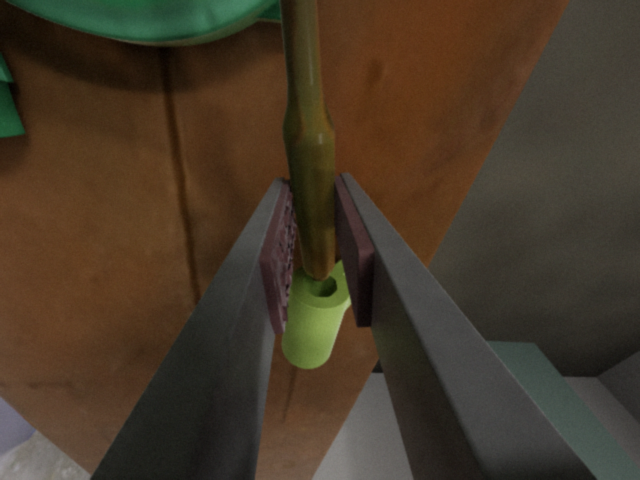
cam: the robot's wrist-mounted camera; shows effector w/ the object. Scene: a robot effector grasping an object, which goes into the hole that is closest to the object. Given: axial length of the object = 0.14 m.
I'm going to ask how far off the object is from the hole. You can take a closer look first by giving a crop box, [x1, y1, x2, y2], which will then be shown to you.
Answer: [250, 170, 400, 320]
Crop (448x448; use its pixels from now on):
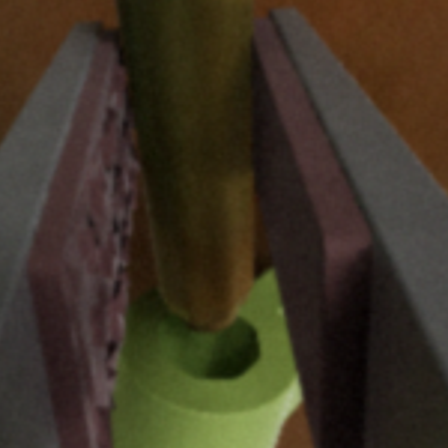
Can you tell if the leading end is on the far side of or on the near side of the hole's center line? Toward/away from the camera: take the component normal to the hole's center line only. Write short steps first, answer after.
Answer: Leading end at (208, 313), hole at (209, 340)
Gap along the axis ≈ 1.2 mm
Pushed straight in, it lands at (207, 319)
Its miss has a component of 20.2 px to the far side
Scale that way ≈ 4.32 px/mm
Offset = 20.2 / 4.32 = 4.7 mm
=> Far side
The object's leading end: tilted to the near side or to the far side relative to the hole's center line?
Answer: Far side
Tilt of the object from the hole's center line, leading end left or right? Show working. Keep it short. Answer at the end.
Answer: Leading end at (208, 313)
50 mm back along its center line: (187, 47)
If it were straight, that would be at (270, 24)
The difference has a component of 73.1 px left
At about 8.23 px/mm, that's 73.1 / 8.23 = 8.9 mm
Its rear end leans asin(8.9 / 50) = 10° that way, so its leading end points right
=> Right
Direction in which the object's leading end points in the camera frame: [0.05, 0.72, 0.69]
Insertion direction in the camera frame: [-0.16, 0.81, 0.57]
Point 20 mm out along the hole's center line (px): (231, 242)
